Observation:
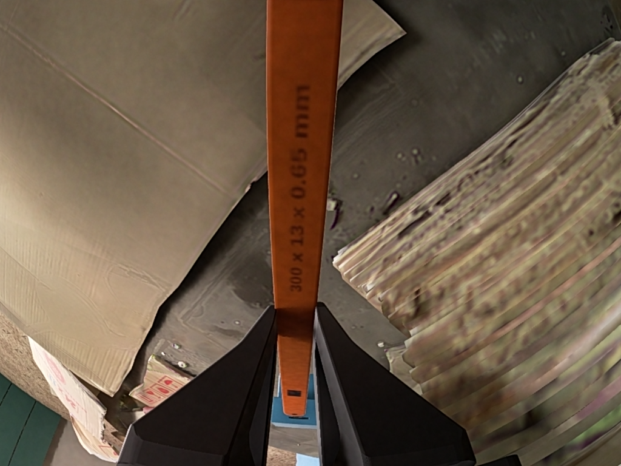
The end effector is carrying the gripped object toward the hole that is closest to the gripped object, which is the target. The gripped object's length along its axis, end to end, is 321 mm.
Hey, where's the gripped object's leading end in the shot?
[294, 415]
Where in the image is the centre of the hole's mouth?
[298, 418]
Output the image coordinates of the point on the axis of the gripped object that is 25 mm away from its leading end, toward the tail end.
[294, 405]
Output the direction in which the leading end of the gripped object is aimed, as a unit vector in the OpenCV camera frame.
[-0.05, 0.77, 0.64]
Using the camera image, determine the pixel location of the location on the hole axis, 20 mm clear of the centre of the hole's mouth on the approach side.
[297, 414]
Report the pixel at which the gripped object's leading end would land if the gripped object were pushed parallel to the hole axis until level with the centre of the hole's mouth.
[295, 418]
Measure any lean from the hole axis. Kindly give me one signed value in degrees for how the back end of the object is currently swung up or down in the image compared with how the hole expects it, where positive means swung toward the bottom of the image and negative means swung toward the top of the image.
-9°
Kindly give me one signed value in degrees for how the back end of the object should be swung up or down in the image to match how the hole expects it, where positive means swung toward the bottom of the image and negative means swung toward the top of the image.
+9°
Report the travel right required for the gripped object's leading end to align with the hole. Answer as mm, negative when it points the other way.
+2
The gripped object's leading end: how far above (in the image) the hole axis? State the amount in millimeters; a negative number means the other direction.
0
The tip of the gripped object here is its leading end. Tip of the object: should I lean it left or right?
Right.
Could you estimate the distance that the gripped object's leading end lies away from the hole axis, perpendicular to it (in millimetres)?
3
